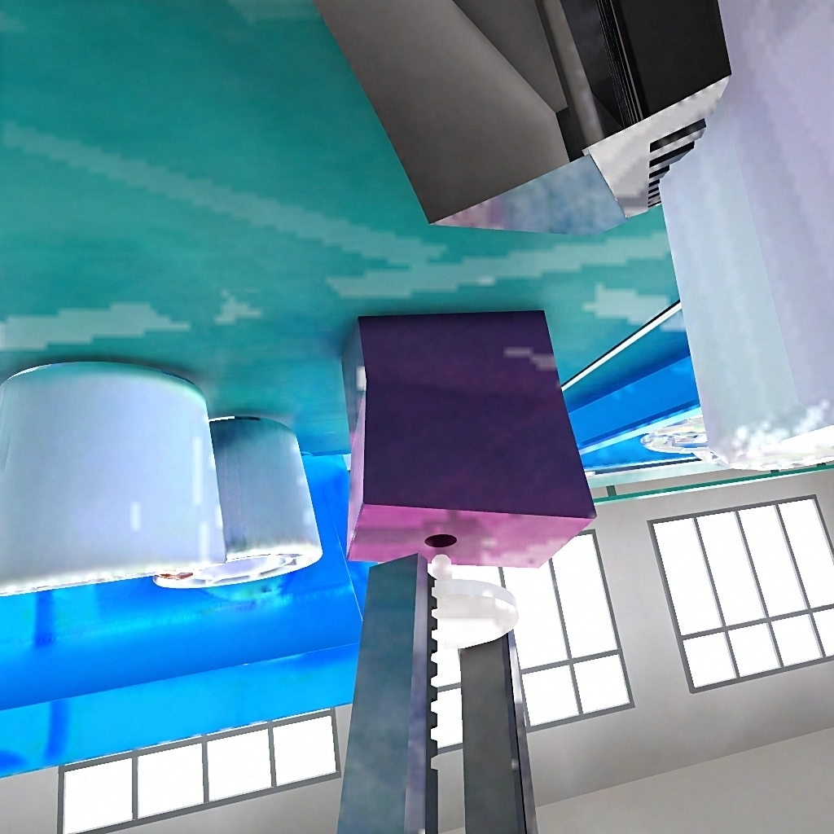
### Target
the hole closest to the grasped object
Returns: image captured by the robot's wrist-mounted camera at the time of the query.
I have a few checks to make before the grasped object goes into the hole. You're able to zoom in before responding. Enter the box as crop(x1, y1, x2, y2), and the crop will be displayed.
crop(360, 510, 530, 680)
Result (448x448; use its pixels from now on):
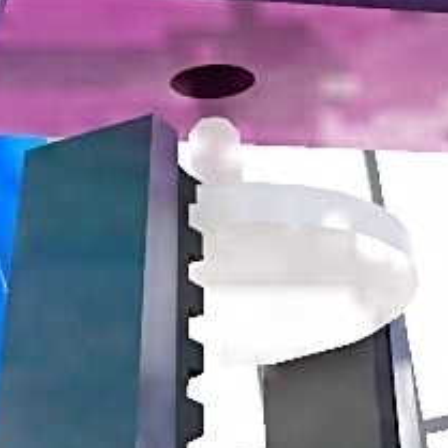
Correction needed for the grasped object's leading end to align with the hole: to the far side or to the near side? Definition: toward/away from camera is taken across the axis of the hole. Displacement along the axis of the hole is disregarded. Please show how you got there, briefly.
Leading end at x=213, y=125, hole at x=212, y=82
Gap along the axis ≈ 0.9 mm
Pushed straight in, it lands at x=212, y=115
Its miss has a component of 33.5 px to the far side
Scale that way ≈ 4.3 px/mm
Offset = 33.5 / 4.3 = 7.8 mm
=> Near side
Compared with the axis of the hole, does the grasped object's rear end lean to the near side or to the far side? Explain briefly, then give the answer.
Leading end at x=213, y=125
10 mm back along its center line: x=221, y=230
If it were straight, that would be at x=221, y=234
The difference has a component of 3.4 px to the near side
At about 3.52 px/mm, that's 3.4 / 3.52 = 1.0 mm
Its rear end leans asin(1.0 / 10) = 6° that way, so its leading end points to the far side
=> Near side
